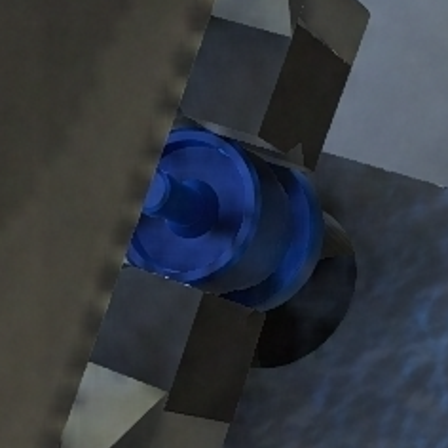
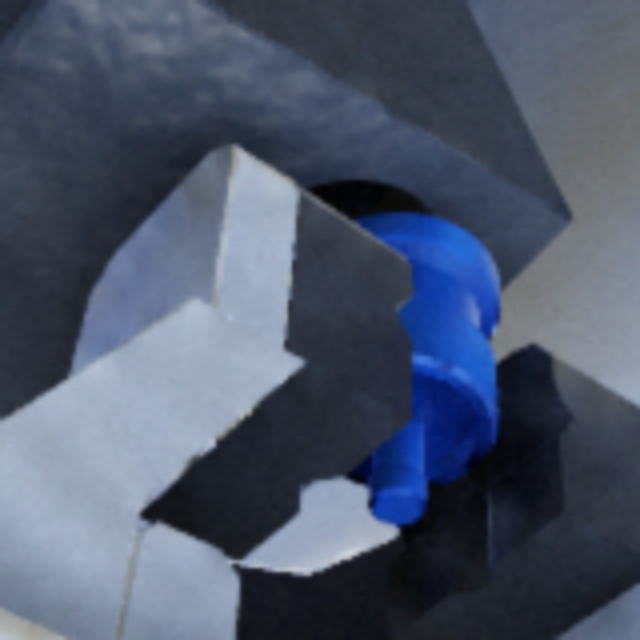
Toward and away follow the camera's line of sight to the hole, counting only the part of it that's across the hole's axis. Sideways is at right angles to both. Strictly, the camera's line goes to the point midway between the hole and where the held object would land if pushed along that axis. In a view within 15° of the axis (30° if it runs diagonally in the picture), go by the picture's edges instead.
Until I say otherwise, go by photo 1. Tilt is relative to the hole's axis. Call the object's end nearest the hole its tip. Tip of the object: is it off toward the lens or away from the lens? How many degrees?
Away from the lens, 12.2°
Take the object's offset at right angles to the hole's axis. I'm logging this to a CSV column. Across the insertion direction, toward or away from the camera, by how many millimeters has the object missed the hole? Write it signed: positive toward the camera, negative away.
-3
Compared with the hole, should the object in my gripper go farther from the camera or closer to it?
It should go closer to the camera.
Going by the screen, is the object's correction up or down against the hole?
The correction is down on the screen.
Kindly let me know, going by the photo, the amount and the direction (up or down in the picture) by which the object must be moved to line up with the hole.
Down, 2 mm
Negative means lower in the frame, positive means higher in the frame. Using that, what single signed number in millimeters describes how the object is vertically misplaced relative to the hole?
+2 mm
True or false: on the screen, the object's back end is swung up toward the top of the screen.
False
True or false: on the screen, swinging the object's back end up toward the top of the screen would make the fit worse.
False
